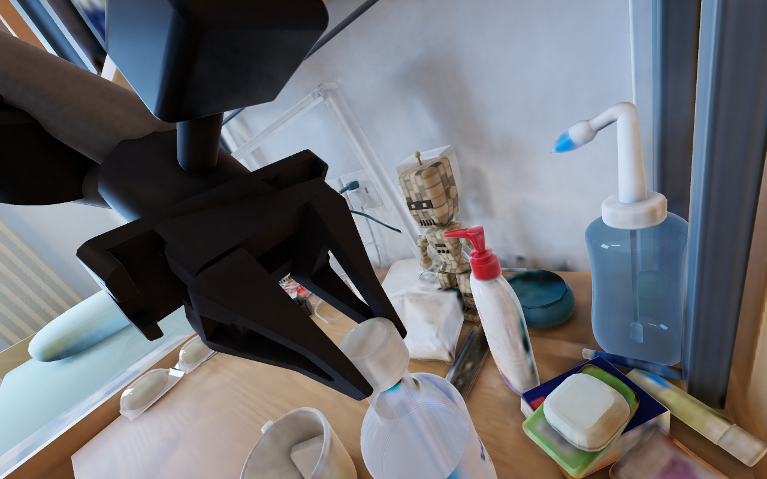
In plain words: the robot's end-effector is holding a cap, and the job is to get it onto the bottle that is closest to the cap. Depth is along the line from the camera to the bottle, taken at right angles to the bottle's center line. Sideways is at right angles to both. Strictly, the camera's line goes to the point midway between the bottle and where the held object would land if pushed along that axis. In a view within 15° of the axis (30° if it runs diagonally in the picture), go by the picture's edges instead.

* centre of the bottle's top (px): [382, 376]
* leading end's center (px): [382, 367]
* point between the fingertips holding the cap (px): [385, 365]
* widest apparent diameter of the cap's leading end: 59 px
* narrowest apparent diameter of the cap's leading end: 40 px
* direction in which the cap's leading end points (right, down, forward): [0.42, 0.85, 0.32]
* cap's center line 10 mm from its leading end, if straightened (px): [374, 353]
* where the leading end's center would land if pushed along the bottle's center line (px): [385, 372]

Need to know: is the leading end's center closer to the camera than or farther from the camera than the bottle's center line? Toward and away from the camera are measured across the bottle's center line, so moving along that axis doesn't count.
farther

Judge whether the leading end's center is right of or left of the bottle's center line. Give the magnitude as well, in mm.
2.2 mm right

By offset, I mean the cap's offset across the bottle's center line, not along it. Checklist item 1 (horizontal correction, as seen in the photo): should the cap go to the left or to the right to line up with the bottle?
Left

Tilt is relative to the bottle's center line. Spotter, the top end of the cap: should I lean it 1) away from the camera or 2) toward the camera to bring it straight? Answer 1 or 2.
2
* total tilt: 4.2°
